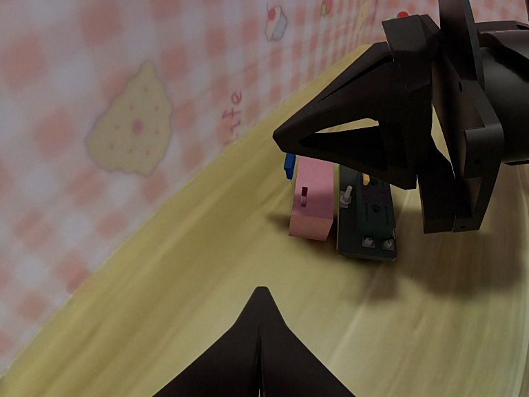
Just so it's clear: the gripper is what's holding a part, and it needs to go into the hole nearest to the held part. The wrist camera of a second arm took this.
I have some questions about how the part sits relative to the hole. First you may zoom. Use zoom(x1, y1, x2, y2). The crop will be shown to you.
zoom(240, 160, 340, 260)
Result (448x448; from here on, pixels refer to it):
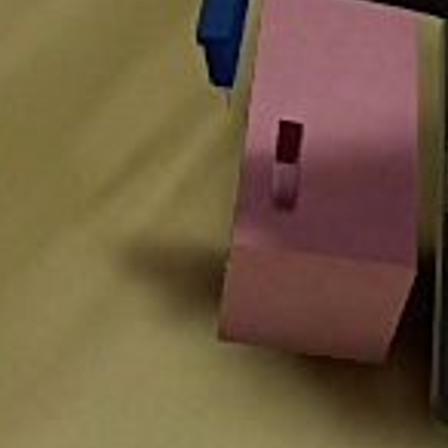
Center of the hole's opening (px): (287, 163)
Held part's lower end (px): (237, 69)
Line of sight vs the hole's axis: 41°
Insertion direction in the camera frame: [-0.01, 0.64, 0.77]
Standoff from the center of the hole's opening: 27 mm
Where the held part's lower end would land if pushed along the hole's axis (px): (221, 191)
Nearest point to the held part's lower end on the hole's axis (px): (309, 42)
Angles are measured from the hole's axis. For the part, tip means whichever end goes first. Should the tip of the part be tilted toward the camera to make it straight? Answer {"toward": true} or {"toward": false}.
{"toward": true}
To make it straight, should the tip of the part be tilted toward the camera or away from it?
The tip should be tilted 8° toward the camera.
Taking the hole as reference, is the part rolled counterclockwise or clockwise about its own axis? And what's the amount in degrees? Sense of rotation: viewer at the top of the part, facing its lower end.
Clockwise, 2°
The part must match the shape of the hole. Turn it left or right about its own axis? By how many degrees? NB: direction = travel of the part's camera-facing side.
Right, 2°
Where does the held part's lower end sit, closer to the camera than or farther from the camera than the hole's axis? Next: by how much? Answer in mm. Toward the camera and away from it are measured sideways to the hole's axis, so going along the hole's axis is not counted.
Closer, 8 mm
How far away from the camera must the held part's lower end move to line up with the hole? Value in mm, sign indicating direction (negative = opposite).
8
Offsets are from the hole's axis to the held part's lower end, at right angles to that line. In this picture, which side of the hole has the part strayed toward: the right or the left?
It has strayed toward the left.
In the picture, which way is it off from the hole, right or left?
left
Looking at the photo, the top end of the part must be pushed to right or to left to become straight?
right
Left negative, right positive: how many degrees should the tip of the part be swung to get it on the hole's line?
-10°
